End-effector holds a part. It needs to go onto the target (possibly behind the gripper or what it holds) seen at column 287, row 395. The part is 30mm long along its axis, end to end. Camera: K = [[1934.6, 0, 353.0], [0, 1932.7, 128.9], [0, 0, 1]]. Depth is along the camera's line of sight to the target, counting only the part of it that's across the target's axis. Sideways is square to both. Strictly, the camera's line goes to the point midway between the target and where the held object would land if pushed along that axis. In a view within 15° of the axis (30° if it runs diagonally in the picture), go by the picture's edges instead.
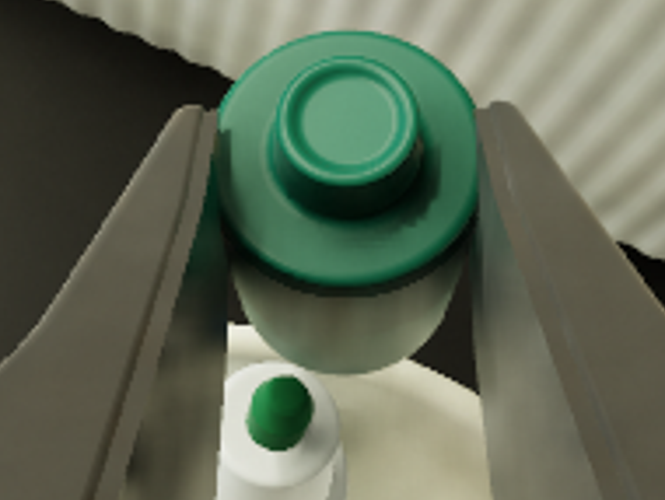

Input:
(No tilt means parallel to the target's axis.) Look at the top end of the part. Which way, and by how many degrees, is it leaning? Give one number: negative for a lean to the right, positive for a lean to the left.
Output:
+11°

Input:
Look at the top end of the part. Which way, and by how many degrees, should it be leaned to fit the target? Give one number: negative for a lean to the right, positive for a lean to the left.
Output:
-11°

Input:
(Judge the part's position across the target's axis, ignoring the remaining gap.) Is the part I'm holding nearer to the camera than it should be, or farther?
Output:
It's farther than it should be.
